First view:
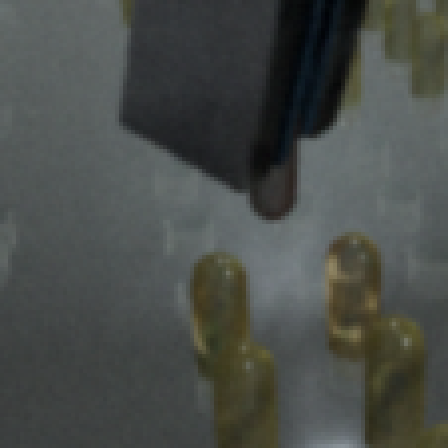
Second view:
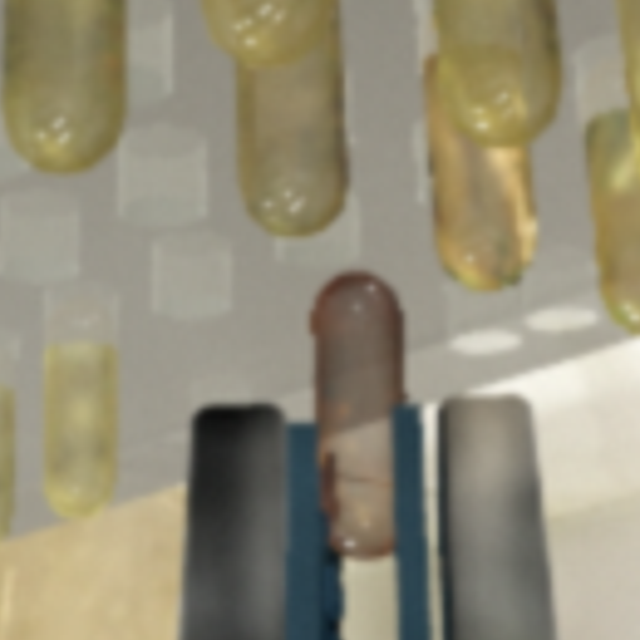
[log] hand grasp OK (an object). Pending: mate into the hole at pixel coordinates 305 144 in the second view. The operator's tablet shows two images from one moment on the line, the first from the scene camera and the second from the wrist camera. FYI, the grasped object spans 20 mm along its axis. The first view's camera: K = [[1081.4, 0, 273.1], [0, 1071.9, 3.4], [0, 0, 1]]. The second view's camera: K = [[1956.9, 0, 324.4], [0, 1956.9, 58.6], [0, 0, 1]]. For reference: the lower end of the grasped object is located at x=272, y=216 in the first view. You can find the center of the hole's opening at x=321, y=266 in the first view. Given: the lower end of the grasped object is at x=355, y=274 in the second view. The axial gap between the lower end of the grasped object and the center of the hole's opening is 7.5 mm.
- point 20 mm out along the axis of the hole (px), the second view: x=317, y=437
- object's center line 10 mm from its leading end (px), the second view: x=361, y=415
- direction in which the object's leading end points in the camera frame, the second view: [-0.03, -0.87, 0.49]
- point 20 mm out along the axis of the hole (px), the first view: x=319, y=131
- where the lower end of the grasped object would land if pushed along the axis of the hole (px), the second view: x=349, y=173
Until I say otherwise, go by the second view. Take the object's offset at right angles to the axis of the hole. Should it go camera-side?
Yes.
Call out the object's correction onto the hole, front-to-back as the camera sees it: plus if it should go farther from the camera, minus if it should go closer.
-5 mm
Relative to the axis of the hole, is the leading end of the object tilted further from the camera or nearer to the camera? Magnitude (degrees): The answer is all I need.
further, 4 degrees
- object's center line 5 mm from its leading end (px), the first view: x=273, y=183
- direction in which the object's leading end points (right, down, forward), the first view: [-0.03, 0.92, 0.39]
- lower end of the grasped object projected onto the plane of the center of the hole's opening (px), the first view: x=274, y=265
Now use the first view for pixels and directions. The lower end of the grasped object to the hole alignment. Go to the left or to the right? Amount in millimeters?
right, 6 mm
